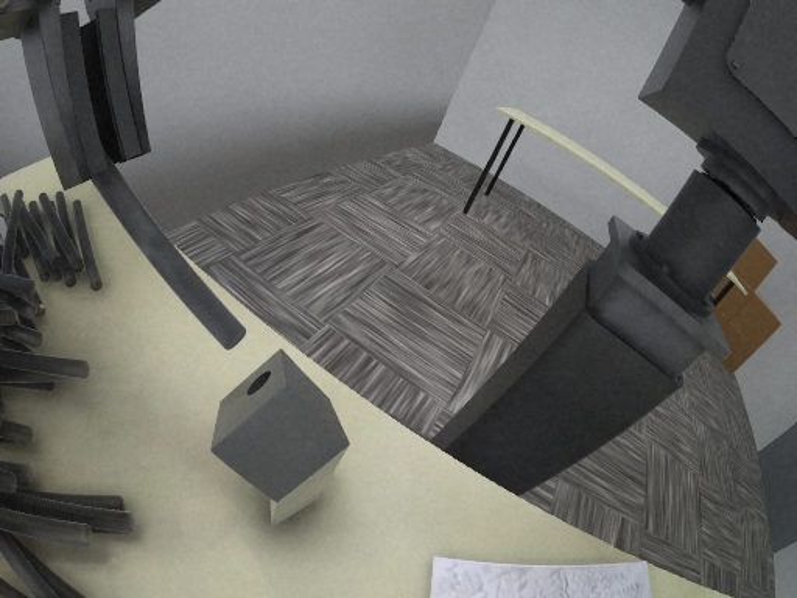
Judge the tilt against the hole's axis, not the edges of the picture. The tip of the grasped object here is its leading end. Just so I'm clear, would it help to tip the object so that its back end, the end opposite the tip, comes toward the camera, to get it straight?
Yes
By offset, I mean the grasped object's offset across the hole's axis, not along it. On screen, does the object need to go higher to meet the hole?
No
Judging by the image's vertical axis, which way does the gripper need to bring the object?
Down
